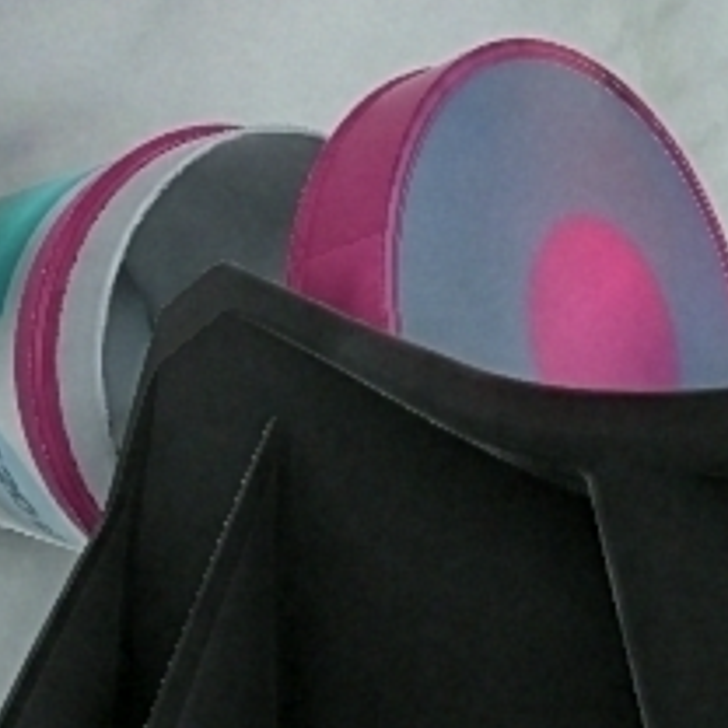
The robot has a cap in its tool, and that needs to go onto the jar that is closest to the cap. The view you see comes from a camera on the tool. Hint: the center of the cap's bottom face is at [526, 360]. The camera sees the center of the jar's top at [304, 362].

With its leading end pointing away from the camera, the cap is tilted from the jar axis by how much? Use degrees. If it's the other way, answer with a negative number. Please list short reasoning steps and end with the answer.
If it were straight, the cap would be seen about 53° from end-on
It's seen about 52° from end-on
Its back end leans 53 - 52 = 1° nearer to the camera, so its leading end points further from the camera
Final answer: 1

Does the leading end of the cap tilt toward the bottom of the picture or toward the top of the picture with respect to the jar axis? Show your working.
Leading end at [526, 360]
10 mm back along its center line: [594, 344]
If it were straight, that would be at [596, 359]
The difference has a component of 14.9 px toward the top of the picture
At about 8.77 px/mm, that's 14.9 / 8.77 = 1.7 mm
Its back end leans asin(1.7 / 10) = 10° that way, so its leading end points toward the bottom of the picture
Final answer: Down

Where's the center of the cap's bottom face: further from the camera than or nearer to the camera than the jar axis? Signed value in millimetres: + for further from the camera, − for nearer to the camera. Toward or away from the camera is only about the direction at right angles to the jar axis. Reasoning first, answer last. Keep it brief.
Leading end at [526, 360], jar at [304, 362]
Gap along the axis ≈ 39.5 mm
Pushed straight on, it lands at [307, 362]
Its miss has a component of 3.7 px further from the camera
Scale that way ≈ 5.23 px/mm
Offset = 3.7 / 5.23 = 0.7 mm
Final answer: 0.7
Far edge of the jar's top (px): [461, 361]
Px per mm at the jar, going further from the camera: 5.2
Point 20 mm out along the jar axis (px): [404, 361]
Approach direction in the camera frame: [-0.82, 0.05, 0.56]
